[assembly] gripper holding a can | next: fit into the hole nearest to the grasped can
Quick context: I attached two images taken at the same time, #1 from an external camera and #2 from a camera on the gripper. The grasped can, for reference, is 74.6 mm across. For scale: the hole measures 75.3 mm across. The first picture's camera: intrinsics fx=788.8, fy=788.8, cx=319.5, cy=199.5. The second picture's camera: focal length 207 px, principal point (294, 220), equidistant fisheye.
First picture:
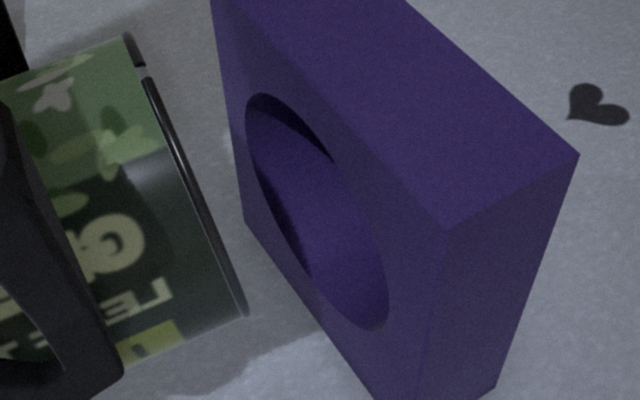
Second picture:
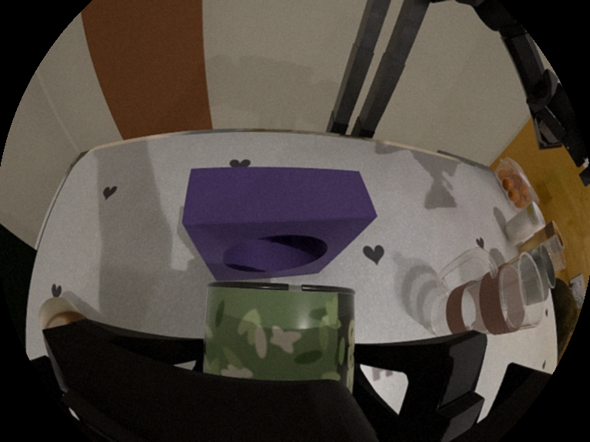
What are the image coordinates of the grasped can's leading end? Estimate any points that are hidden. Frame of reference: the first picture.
(192, 174)

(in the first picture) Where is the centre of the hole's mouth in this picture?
(310, 214)

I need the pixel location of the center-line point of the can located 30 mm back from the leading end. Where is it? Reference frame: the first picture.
(73, 223)

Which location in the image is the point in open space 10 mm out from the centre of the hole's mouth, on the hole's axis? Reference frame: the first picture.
(280, 230)

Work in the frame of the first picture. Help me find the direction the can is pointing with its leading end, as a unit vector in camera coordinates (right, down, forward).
[0.91, -0.39, 0.14]

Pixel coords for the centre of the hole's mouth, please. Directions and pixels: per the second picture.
(275, 257)

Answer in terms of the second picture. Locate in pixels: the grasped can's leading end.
(281, 291)

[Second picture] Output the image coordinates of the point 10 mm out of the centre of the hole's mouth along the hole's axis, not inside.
(277, 271)

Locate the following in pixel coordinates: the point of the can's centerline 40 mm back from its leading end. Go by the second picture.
(278, 367)

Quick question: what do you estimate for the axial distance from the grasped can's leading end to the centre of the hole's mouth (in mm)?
30 mm

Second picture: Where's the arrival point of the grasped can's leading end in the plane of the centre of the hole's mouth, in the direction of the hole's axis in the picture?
(274, 238)

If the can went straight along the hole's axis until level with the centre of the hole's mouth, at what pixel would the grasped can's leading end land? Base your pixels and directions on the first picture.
(298, 124)

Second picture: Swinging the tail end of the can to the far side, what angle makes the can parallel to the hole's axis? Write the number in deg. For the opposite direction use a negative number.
-5

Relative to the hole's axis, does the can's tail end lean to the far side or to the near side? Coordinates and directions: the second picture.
Far side

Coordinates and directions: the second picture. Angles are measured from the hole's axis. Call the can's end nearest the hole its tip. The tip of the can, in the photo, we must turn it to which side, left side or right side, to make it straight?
left

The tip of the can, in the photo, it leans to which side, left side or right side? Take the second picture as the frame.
right

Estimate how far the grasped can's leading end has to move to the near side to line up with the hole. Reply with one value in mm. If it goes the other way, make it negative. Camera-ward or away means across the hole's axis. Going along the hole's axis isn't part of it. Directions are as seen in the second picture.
-33

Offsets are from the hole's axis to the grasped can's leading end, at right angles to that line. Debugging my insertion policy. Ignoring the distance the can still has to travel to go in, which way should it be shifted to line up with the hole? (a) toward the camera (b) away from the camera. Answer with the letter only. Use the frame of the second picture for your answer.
b

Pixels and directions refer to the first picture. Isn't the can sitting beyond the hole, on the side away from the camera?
No

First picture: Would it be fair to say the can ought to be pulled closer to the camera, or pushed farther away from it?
pushed
